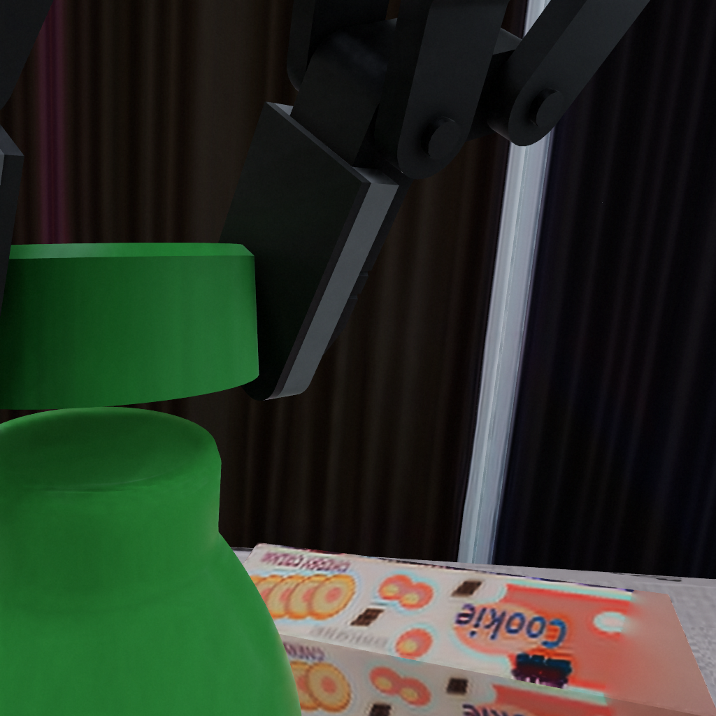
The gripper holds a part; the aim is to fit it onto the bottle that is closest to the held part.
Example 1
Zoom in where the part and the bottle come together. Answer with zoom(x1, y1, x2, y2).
zoom(0, 110, 420, 530)
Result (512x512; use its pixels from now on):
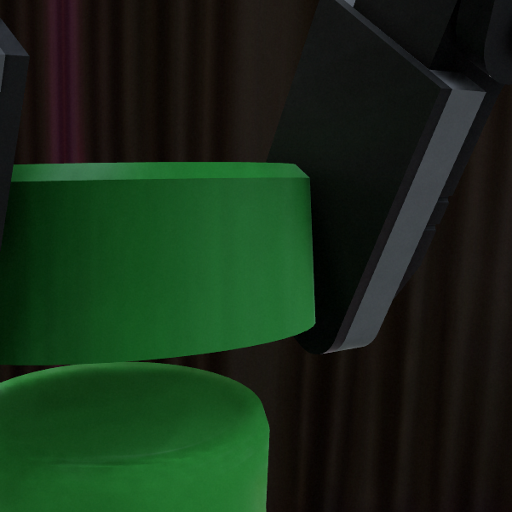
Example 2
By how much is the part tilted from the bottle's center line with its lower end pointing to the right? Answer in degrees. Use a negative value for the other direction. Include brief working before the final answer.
Lower end at x=131, y=329
10 mm back along its center line: x=125, y=237
If it were straight, that would be at x=132, y=239
The difference has a component of 7.2 px to the left
At about 9.83 px/mm, that's 7.2 / 9.83 = 0.7 mm
Its top leans asin(0.7 / 10) = 4° that way, so its lower end points to the right
Final answer: 4
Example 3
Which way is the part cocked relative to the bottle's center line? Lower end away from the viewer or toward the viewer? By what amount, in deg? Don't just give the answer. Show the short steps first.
If it were straight, the part would be seen about 73° from end-on
It's seen about 82° from end-on
Its top leans 82 - 73 = 9° away from the viewer, so its lower end points toward the viewer
Final answer: toward, 9 degrees
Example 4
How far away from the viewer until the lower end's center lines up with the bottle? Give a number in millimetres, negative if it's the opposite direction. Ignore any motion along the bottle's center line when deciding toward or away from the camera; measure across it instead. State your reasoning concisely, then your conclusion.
Lower end at x=131, y=329, bottle at x=120, y=407
Gap along the axis ≈ 10.3 mm
Pushed straight on, it lands at x=130, y=417
Its miss has a component of 10.2 px toward the viewer
Scale that way ≈ 3.31 px/mm
Offset = 10.2 / 3.31 = 3.1 mm
Final answer: 3.1
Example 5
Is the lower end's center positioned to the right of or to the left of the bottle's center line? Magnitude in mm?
right, 1.1 mm
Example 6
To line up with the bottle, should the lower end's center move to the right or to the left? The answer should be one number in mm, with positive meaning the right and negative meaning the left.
-1.1
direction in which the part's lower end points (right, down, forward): [0.02, 0.99, 0.13]
